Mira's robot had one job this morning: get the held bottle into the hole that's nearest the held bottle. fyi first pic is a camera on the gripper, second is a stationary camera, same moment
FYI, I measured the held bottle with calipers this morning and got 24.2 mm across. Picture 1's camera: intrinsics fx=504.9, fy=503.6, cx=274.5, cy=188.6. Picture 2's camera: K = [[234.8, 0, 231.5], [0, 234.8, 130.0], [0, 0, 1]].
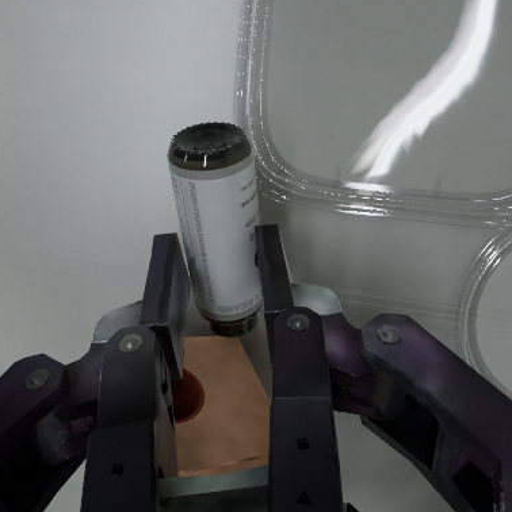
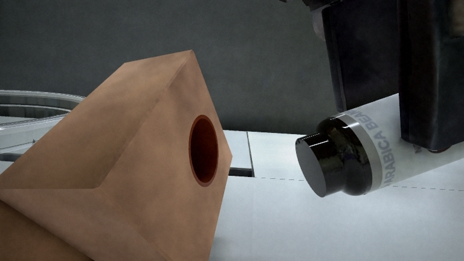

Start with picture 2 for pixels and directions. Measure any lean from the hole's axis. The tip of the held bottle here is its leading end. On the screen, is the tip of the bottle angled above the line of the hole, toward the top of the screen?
No
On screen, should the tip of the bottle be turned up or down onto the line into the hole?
up
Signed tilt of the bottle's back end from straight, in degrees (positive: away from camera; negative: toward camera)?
+19°
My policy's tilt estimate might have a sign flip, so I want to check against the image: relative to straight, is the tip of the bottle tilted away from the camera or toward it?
The tip is tilted toward the camera.
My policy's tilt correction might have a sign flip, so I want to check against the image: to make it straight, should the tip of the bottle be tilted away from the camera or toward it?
The tip should be tilted away from the camera.
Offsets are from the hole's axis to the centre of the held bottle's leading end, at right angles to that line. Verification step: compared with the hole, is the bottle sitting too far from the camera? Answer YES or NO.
NO
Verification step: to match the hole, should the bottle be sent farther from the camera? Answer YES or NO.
YES
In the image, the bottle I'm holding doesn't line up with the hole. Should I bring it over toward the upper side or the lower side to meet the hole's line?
upper
